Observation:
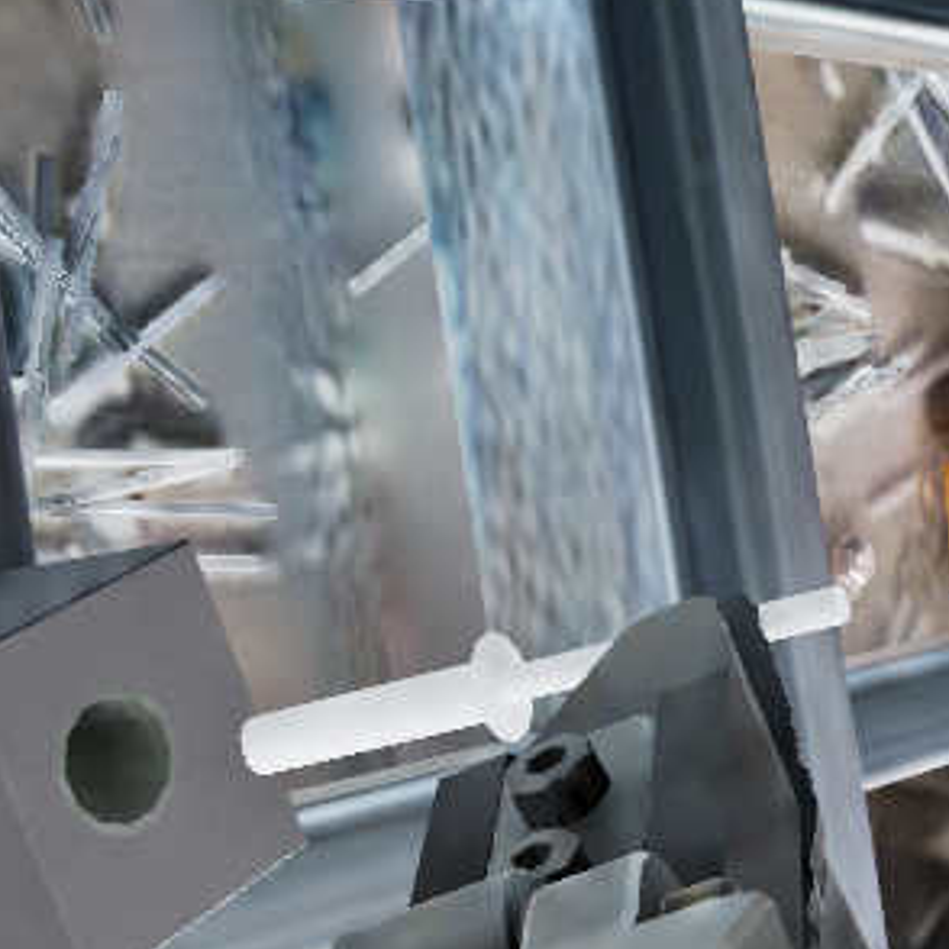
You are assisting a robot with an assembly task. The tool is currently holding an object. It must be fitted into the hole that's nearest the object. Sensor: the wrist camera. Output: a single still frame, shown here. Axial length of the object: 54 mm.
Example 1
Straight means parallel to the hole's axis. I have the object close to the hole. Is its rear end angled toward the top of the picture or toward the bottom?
Top
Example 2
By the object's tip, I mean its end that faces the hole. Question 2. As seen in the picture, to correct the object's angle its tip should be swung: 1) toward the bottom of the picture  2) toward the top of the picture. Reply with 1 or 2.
2
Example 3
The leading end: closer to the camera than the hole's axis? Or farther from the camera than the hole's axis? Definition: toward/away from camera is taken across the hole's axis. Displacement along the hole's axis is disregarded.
Farther
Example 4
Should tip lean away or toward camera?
away
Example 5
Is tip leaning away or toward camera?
toward
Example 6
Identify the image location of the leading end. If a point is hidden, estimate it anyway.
[259, 745]
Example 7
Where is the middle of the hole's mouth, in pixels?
[118, 760]
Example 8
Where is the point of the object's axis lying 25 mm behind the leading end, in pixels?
[511, 683]
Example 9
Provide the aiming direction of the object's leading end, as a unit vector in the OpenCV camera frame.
[-0.89, 0.25, 0.39]
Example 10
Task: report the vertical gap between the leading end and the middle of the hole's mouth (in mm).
13.2
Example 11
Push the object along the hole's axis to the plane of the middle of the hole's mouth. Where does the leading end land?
[158, 754]
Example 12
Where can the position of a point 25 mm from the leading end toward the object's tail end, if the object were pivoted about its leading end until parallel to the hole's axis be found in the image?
[475, 726]
